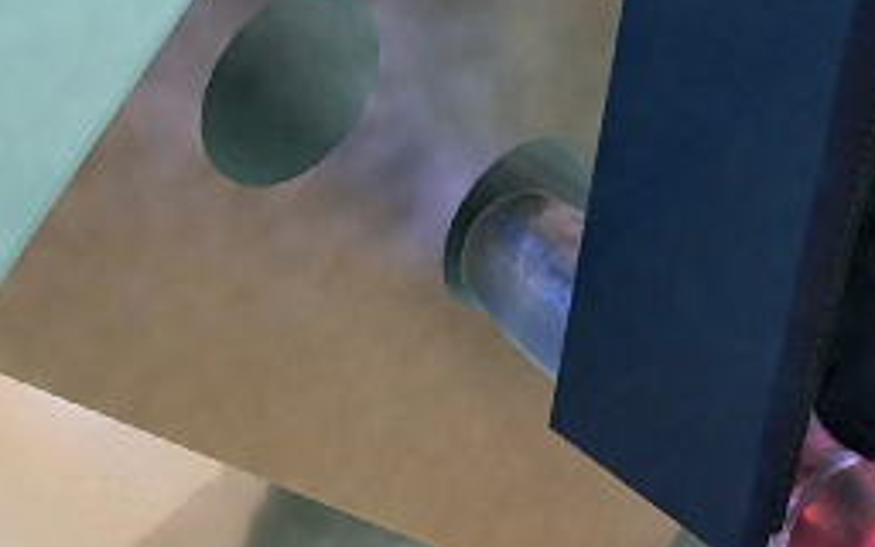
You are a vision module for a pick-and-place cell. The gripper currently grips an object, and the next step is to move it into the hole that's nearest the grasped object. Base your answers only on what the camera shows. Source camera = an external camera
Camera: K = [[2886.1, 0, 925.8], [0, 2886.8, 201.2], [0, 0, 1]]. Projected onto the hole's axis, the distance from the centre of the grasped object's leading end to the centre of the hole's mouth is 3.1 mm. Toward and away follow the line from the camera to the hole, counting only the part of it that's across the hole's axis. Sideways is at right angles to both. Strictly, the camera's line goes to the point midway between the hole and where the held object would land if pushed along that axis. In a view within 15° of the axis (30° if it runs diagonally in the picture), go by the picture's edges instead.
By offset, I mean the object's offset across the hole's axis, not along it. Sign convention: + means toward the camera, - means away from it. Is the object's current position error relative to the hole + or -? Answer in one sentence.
The error is +.

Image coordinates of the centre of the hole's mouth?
(518, 225)

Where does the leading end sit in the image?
(502, 235)

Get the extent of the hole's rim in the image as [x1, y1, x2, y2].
[443, 136, 589, 311]

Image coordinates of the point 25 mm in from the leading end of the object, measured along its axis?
(662, 370)

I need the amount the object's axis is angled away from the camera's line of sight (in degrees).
53°

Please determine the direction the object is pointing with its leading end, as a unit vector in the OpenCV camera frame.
[-0.69, -0.51, 0.51]

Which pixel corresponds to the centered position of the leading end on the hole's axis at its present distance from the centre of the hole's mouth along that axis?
(538, 239)

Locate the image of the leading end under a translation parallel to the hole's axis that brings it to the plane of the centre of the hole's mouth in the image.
(481, 221)
